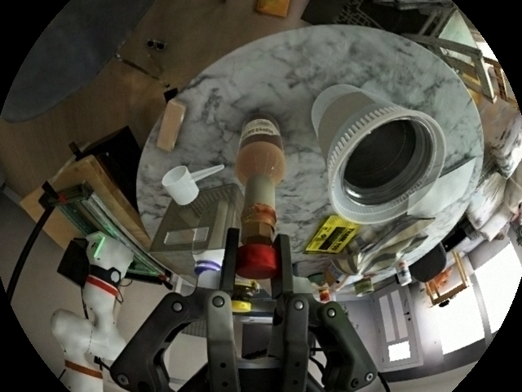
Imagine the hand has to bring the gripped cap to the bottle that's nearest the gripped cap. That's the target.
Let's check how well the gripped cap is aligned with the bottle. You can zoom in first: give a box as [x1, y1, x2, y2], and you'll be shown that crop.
[210, 200, 310, 300]
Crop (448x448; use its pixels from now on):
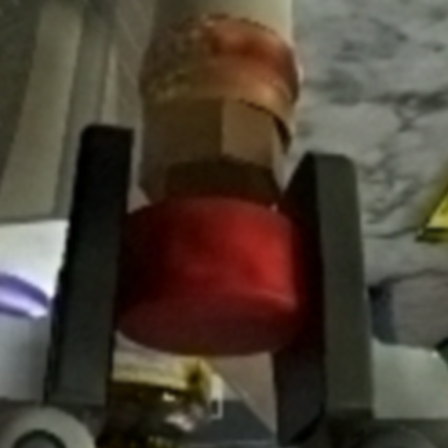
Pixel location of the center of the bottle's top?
(210, 192)
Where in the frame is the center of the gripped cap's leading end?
(206, 240)
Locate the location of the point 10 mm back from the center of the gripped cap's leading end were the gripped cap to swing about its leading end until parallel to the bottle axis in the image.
(203, 308)
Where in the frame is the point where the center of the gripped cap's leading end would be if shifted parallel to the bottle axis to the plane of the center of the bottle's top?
(208, 182)
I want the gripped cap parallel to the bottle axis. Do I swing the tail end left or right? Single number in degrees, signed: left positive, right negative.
-0.8
